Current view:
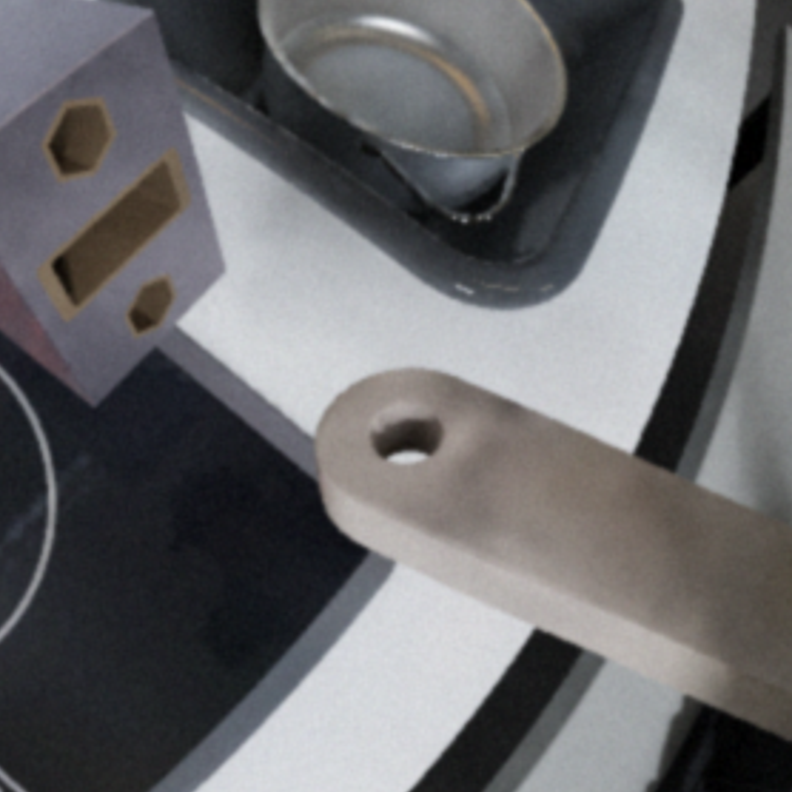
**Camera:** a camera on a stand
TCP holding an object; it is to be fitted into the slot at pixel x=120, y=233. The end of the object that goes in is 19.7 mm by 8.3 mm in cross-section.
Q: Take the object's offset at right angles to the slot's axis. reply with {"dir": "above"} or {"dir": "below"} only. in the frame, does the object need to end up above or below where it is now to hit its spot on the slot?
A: {"dir": "above"}

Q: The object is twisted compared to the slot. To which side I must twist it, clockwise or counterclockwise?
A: Counterclockwise

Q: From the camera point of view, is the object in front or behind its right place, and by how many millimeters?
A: Behind, 10.1 mm

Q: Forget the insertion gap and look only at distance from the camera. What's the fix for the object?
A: Move it toward the camera.

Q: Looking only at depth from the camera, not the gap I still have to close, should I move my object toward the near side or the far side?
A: Toward the near side.

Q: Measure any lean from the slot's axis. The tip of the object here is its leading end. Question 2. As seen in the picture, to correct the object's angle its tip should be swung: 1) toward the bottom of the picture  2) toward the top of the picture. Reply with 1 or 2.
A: 2

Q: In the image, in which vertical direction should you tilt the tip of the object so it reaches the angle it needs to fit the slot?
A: Up

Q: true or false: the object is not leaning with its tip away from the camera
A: false

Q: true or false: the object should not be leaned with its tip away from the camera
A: true

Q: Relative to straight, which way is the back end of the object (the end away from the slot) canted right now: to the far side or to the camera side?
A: Camera side
